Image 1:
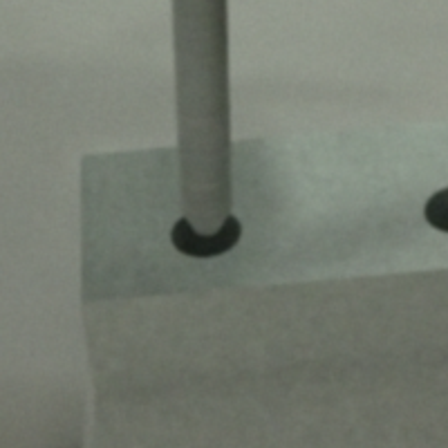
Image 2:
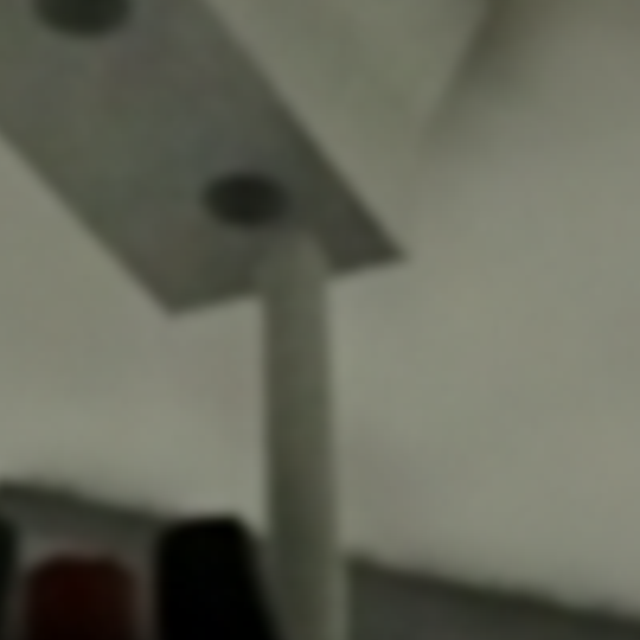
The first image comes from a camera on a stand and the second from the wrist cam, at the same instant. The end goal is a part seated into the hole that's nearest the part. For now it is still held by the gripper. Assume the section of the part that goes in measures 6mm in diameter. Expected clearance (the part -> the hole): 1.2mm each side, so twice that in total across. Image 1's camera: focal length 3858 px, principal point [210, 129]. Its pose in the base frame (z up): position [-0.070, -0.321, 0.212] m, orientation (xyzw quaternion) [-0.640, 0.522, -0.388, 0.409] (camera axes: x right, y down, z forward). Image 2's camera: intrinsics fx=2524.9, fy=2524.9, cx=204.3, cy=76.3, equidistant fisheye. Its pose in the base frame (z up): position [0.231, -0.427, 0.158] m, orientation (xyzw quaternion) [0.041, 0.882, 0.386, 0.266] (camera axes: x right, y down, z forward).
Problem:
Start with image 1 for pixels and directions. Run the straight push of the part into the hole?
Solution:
No. Swing the part's tail end 4° left and 7° away from the camera, pivoting on its leading end. Shift the part 5.2 mm away from the camera. Then slide it straight in.
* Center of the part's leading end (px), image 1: [206, 227]
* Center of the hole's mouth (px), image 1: [206, 233]
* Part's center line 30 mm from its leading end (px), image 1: [200, 46]
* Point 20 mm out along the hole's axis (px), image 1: [187, 103]
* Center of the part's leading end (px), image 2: [292, 235]
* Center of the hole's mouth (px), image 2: [246, 200]
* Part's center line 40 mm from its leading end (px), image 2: [305, 619]
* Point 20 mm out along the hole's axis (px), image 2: [233, 391]
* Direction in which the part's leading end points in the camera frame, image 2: [0.00, -0.70, 0.72]
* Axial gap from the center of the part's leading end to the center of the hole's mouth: 5.6 mm
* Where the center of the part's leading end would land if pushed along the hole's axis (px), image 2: [295, 183]
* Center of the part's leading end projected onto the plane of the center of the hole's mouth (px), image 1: [212, 263]
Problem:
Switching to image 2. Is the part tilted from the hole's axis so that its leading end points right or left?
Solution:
Left
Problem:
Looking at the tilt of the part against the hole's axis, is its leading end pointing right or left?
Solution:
Left
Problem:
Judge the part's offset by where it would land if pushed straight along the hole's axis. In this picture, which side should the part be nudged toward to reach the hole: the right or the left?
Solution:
It should be nudged toward the left.
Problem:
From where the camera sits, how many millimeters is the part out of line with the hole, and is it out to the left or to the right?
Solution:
4.3 mm, to the right
